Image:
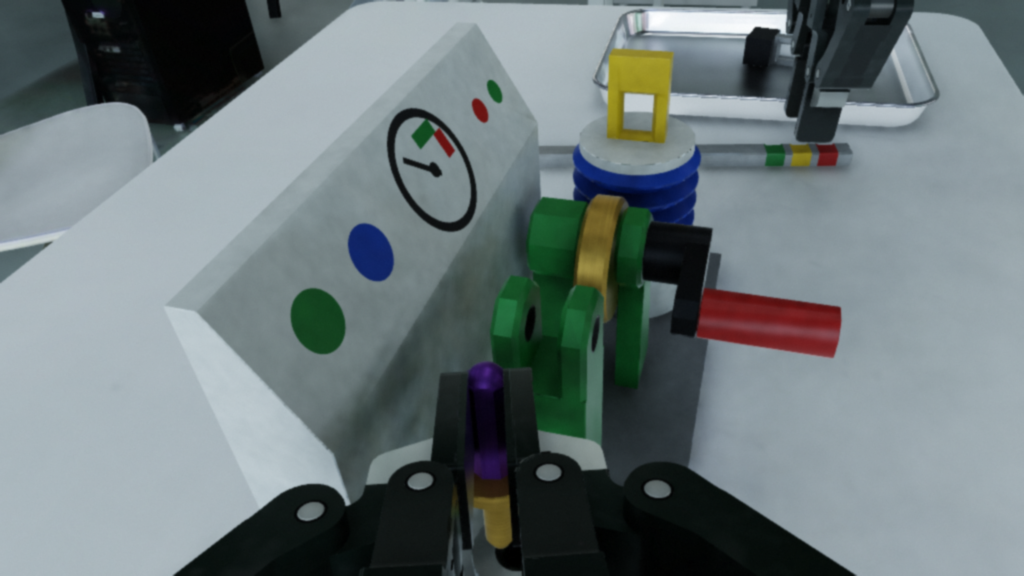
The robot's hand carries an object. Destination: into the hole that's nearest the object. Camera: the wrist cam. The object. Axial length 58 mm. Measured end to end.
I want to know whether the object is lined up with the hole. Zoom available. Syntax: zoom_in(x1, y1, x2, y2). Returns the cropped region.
zoom_in(440, 436, 580, 576)
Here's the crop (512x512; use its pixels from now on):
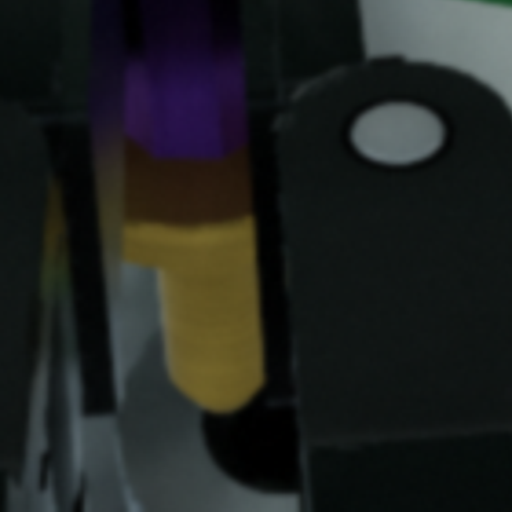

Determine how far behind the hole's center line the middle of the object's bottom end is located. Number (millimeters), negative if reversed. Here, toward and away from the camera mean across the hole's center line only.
-2

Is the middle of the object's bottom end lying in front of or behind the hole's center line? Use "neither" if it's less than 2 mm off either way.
neither

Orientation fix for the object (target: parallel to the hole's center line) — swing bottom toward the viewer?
No

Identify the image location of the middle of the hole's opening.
(283, 418)

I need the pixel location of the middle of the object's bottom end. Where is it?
(223, 388)

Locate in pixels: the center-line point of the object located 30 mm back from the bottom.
(195, 80)

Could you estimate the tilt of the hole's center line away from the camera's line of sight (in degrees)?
31.4°

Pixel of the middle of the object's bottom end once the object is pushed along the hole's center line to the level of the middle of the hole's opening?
(230, 444)

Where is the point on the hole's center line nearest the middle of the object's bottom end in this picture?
(277, 362)

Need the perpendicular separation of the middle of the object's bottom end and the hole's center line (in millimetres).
5 mm
